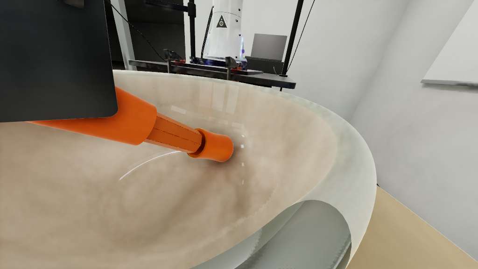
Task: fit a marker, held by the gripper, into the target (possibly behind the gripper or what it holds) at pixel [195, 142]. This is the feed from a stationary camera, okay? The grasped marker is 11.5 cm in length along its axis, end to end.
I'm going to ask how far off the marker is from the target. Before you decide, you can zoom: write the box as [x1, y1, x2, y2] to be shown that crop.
[100, 70, 230, 200]
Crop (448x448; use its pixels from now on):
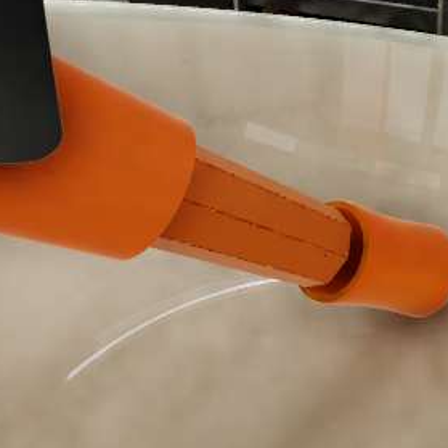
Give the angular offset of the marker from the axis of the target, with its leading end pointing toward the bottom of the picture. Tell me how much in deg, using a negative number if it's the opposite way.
+5.9
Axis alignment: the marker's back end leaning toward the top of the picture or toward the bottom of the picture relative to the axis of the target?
up
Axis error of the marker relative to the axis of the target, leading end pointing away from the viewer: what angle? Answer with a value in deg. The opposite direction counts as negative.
-2.4
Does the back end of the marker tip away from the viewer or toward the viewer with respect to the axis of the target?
away
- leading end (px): [321, 247]
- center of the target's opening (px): [329, 250]
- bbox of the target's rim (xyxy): [297, 207, 363, 295]
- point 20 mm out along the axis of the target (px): [216, 226]
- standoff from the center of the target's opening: 2 mm
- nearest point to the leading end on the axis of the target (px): [320, 248]
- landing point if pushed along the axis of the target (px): [329, 249]
